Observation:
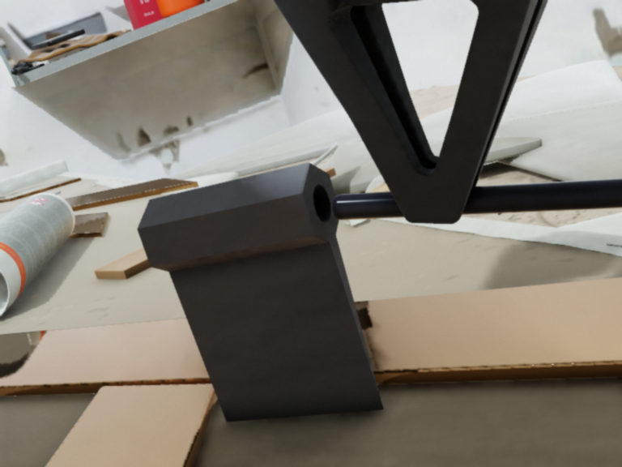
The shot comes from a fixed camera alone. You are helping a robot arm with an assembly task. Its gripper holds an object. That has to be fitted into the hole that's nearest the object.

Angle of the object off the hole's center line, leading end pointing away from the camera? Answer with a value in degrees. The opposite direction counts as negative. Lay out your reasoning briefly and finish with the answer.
Leading end at [334, 207]
50 mm back along its center line: [508, 198]
If it were straight, that would be at [505, 172]
The difference has a component of 0.5 px farther from the camera
At about 0.81 px/mm, that's 0.5 / 0.81 = 0.6 mm
Its back end leans asin(0.6 / 50) = 1° that way, so its leading end points closer to the camera
So: -1
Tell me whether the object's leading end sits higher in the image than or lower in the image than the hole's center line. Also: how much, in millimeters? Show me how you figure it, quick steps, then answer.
Leading end at [334, 207], hole at [322, 203]
Gap along the axis ≈ 3.7 mm
Pushed straight in, it lands at [323, 209]
Its miss has a component of 6.4 px down in the image
Scale that way ≈ 3.43 px/mm
Offset = 6.4 / 3.43 = 1.9 mm
So: 1.9 mm lower
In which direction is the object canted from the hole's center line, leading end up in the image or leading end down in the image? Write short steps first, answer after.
Leading end at [334, 207]
50 mm back along its center line: [508, 198]
If it were straight, that would be at [505, 172]
The difference has a component of 26.2 px down in the image
At about 3.79 px/mm, that's 26.2 / 3.79 = 6.9 mm
Its back end leans asin(6.9 / 50) = 8° that way, so its leading end points up in the image
So: up
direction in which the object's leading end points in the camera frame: [-0.91, 0.03, 0.41]
